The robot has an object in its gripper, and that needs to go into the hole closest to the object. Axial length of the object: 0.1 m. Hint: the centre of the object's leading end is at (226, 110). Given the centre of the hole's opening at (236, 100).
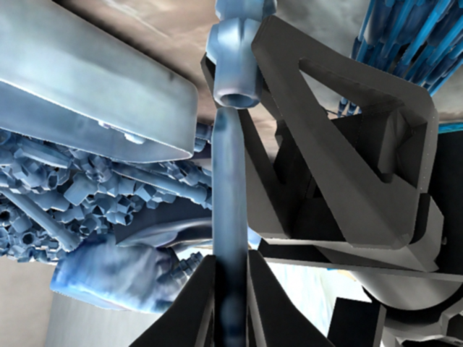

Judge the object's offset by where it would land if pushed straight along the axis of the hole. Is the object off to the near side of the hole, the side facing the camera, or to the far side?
far

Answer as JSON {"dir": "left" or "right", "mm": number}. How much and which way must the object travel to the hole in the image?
{"dir": "right", "mm": 2.9}

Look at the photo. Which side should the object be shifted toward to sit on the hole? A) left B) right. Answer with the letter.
B

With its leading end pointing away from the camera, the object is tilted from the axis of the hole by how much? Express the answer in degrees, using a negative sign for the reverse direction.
1
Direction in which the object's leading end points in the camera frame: [-0.03, -0.98, 0.21]
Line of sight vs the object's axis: 69°
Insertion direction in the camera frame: [0.08, -0.98, 0.20]
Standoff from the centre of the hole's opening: 2.2 mm
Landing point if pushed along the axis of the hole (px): (227, 104)
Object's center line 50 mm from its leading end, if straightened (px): (212, 268)
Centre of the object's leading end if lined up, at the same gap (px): (236, 106)
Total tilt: 6°
